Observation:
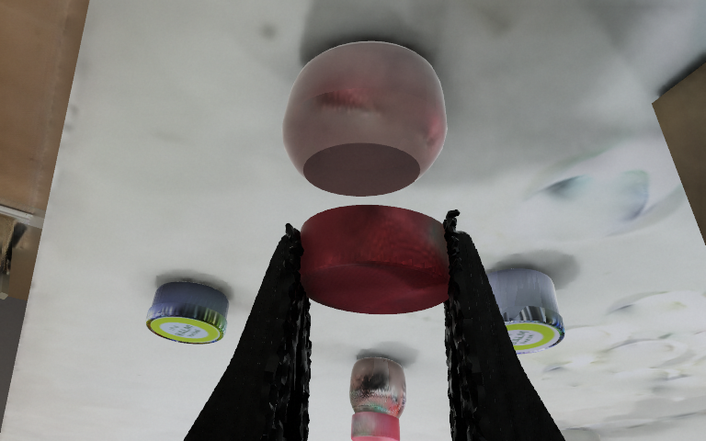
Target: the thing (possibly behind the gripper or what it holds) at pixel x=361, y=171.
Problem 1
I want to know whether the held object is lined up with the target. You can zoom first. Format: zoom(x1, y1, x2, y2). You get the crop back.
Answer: zoom(250, 60, 540, 350)
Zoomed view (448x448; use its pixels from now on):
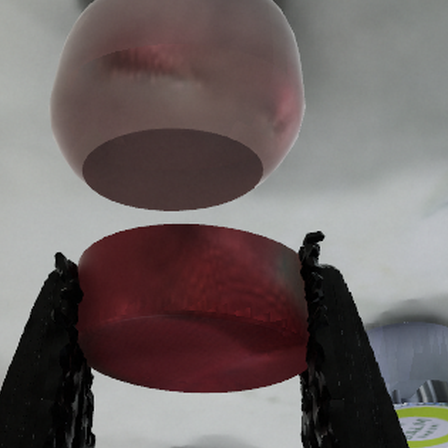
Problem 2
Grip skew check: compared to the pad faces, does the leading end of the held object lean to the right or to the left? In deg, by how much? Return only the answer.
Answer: right, 1.4 degrees
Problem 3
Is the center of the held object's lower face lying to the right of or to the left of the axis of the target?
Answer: right
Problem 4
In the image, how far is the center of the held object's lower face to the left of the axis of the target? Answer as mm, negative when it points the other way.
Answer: -4
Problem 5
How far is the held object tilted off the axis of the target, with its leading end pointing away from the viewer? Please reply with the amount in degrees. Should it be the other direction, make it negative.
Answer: -4.1
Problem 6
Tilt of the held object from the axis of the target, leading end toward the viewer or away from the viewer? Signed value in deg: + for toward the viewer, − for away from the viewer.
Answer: +4.1
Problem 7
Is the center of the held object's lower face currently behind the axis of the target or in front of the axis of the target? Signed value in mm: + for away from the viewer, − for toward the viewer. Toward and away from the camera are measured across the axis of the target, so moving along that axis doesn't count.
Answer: +6
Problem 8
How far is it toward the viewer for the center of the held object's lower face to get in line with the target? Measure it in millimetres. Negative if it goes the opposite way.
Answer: +6
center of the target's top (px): [172, 172]
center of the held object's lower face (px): [193, 274]
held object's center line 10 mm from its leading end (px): [191, 335]
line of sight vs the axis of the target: 50.8 degrees
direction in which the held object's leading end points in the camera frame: [0.05, -0.87, 0.49]
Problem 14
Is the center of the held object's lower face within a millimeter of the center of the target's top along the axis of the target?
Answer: no
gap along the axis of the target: 15 mm
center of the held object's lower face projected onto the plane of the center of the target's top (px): [195, 195]
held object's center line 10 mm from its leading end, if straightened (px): [191, 333]
